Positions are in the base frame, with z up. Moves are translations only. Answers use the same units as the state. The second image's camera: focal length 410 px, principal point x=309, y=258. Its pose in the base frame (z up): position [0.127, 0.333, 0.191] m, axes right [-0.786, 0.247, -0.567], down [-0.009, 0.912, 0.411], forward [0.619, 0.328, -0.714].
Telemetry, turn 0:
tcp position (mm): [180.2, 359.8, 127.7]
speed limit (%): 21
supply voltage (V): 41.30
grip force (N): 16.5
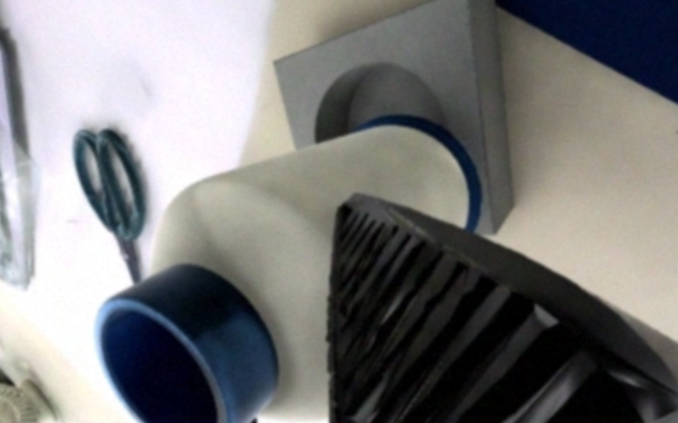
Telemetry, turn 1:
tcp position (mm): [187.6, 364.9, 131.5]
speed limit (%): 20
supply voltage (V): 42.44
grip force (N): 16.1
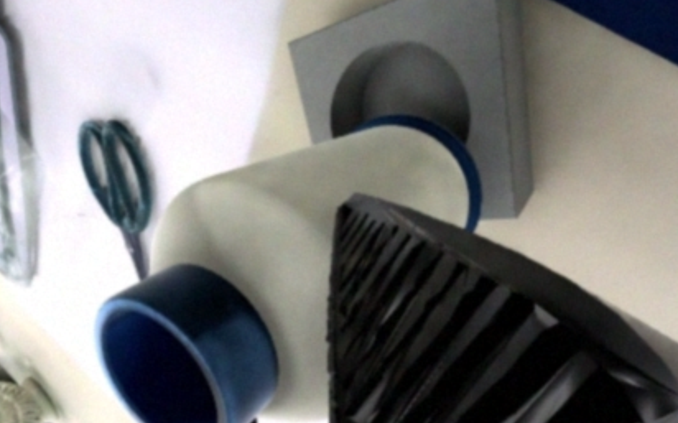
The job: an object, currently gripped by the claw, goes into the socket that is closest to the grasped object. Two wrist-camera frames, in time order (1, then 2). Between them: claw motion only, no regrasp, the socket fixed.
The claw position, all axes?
[187.6, 364.9, 131.5]
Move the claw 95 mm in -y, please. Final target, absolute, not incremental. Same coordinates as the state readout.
[187.6, 269.9, 131.5]
